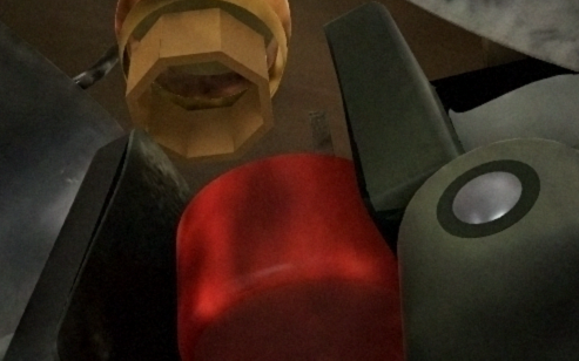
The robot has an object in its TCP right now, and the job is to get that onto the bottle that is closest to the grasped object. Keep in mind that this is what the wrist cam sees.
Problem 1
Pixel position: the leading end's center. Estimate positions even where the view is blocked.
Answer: (293, 235)
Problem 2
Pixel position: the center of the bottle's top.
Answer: (201, 111)
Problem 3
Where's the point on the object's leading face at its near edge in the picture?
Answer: (294, 151)
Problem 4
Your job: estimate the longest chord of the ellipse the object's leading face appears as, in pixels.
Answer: 231 px
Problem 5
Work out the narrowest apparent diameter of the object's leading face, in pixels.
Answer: 150 px
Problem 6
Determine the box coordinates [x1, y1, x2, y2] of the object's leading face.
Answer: [176, 152, 407, 303]
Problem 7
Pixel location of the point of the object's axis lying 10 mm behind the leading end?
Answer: (306, 317)
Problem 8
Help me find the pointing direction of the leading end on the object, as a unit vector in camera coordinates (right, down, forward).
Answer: [-0.11, -0.66, 0.74]
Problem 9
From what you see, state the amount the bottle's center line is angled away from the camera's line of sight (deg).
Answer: 39.1°
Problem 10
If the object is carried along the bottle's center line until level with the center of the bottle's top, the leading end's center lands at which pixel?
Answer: (276, 101)
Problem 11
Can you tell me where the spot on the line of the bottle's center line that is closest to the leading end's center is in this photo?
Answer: (200, 248)
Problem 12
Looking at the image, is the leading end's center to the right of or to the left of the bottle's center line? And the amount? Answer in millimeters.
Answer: right, 9.8 mm
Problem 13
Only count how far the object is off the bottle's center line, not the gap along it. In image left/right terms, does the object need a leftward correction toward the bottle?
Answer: Yes
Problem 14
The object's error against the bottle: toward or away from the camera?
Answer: Toward
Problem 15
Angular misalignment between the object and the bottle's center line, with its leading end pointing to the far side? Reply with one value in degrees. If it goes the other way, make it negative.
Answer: -1.3
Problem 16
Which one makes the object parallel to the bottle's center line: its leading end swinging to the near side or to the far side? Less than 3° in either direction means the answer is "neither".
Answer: neither
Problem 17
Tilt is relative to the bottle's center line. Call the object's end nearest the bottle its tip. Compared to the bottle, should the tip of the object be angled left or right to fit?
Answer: Right.
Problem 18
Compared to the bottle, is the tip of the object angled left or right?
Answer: Left.
